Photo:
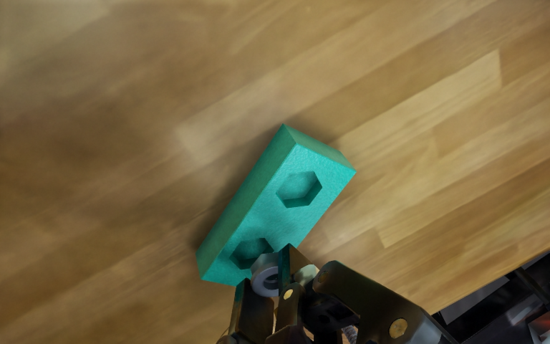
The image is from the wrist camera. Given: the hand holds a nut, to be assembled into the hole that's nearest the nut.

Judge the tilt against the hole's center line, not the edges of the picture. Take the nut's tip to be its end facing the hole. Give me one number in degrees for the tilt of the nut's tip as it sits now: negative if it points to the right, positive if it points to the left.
-4°
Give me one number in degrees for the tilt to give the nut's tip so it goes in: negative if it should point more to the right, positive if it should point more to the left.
+4°
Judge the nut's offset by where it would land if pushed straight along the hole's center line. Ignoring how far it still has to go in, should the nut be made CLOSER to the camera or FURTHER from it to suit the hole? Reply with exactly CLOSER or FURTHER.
CLOSER
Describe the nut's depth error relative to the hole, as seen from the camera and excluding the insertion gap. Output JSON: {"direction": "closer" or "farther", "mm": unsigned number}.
{"direction": "farther", "mm": 4.0}
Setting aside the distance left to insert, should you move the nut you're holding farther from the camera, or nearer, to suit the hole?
Nearer
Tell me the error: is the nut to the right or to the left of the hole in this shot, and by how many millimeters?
To the right, 7.0 millimeters
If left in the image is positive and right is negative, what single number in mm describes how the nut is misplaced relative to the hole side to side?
-7.0 mm
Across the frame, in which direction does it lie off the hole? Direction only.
right
